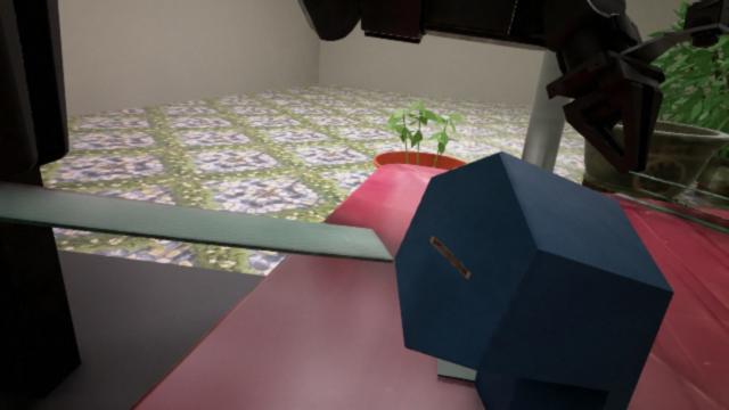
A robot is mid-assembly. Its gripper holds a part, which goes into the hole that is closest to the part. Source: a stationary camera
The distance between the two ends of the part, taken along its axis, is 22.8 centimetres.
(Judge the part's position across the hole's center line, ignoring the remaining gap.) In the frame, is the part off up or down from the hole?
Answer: down

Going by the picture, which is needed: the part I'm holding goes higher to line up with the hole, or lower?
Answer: higher

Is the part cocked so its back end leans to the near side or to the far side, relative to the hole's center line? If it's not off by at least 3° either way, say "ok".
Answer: far side

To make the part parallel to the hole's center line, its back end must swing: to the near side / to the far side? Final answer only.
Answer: near side

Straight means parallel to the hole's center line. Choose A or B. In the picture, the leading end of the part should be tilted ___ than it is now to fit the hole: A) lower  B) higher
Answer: A

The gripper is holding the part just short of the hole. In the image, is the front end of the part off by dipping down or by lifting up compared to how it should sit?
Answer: up

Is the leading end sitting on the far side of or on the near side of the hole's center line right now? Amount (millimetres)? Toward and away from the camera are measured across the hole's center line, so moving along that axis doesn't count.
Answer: far side, 0.4 mm
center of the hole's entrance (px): (448, 255)
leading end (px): (384, 245)
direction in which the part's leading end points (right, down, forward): [0.95, 0.15, 0.26]
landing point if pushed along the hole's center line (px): (446, 261)
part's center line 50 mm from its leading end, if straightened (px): (140, 178)
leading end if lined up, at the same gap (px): (386, 237)
